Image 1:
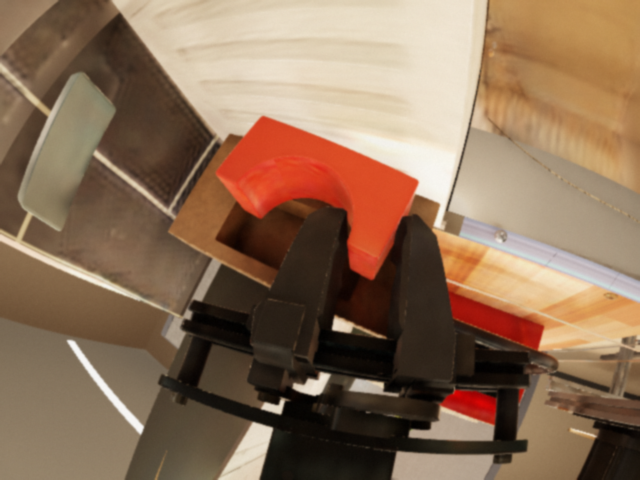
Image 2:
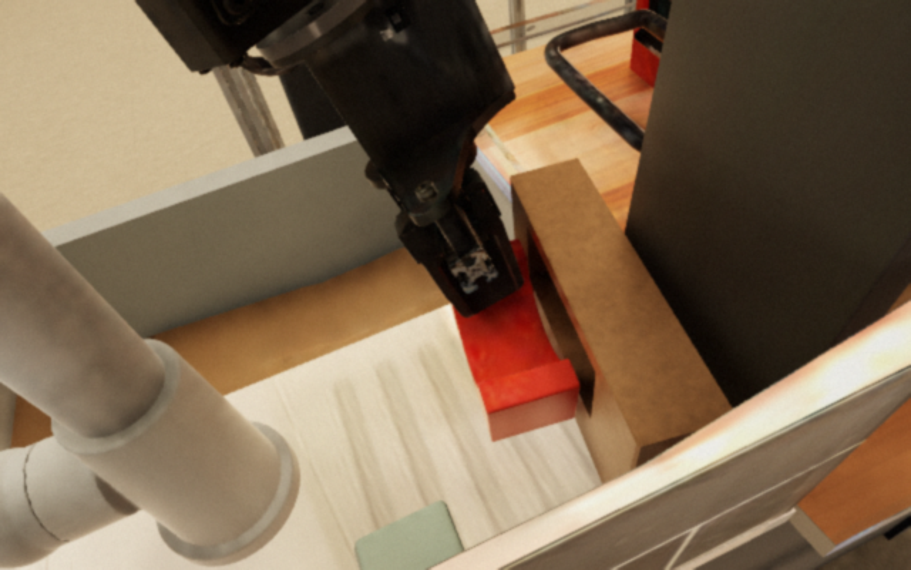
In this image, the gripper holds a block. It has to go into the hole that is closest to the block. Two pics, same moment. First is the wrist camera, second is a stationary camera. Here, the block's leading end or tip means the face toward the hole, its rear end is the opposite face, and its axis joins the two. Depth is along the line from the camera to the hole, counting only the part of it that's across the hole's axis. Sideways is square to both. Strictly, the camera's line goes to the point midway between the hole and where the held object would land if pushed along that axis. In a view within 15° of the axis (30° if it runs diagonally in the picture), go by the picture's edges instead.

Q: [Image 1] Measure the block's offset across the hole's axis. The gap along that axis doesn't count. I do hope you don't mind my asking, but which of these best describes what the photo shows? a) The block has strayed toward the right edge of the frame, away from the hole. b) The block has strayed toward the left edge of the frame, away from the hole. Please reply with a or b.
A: a

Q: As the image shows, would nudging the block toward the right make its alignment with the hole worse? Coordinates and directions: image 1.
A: Yes

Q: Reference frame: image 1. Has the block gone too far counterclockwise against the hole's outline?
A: No

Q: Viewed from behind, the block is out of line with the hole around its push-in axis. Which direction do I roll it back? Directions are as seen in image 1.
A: Counterclockwise

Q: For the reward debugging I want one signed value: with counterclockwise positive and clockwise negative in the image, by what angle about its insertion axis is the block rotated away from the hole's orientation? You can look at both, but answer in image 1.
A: -6°

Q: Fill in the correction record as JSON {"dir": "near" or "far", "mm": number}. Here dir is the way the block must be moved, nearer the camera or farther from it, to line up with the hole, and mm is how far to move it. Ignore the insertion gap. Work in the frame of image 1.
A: {"dir": "near", "mm": 4}
